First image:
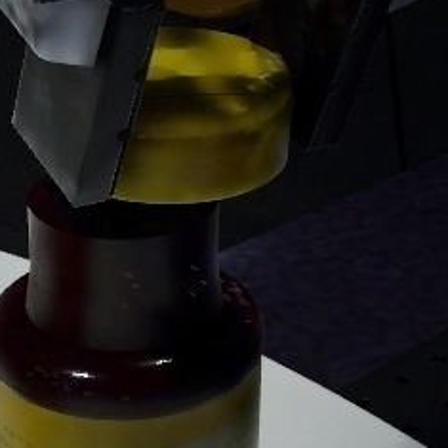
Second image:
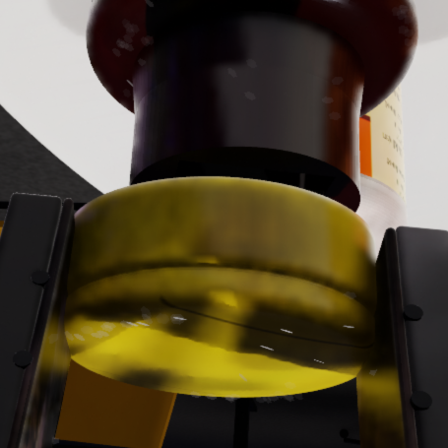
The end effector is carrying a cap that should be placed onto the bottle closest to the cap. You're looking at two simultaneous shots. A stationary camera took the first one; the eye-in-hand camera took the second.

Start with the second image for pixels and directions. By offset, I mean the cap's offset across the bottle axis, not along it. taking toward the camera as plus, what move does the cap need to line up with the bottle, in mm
-8 mm

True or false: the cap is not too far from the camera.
True

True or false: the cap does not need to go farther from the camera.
False

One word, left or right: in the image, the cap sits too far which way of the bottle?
left

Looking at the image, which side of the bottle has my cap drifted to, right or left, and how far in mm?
Left, 3 mm
